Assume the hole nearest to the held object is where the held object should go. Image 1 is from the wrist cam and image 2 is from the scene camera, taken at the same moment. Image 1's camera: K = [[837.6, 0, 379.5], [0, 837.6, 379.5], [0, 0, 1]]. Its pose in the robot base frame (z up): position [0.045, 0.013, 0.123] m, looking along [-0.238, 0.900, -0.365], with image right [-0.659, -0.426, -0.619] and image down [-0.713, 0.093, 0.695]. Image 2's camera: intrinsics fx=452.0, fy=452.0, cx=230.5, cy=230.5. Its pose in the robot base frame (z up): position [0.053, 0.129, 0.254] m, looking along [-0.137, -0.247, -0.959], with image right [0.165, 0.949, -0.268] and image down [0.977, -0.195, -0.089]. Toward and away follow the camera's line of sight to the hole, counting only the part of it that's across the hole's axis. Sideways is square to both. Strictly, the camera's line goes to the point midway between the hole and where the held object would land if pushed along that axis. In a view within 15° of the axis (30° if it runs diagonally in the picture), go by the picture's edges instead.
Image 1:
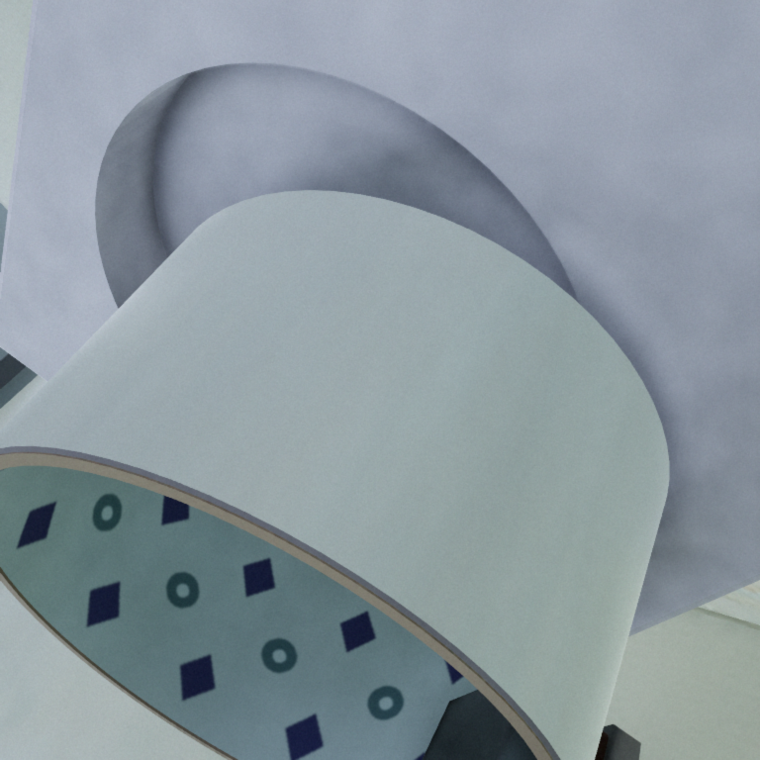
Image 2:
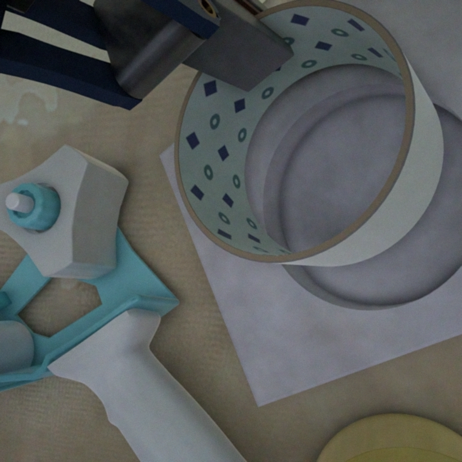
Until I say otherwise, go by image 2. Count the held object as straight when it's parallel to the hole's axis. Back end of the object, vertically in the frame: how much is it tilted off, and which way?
4°, up
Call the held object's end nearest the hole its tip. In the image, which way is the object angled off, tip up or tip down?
Tip down
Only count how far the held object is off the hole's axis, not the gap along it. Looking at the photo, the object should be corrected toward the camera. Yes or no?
Yes
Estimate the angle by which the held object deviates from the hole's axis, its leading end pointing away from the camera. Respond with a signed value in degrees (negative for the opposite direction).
0
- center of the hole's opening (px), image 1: [321, 337]
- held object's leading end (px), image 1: [394, 420]
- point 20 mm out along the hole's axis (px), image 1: [253, 420]
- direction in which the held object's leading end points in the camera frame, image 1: [0.42, -0.68, 0.61]
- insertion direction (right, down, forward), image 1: [0.43, -0.62, 0.65]
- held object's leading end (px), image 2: [329, 161]
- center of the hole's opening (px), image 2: [359, 197]
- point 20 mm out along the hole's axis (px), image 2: [339, 193]
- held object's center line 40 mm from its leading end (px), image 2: [280, 134]
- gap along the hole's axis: 6.4 mm
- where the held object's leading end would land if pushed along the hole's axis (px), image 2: [335, 163]
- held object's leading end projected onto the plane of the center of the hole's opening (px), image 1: [411, 393]
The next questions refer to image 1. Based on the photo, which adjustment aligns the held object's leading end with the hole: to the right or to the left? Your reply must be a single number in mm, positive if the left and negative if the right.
+16.7
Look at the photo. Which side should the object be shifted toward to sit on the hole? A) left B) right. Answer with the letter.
A
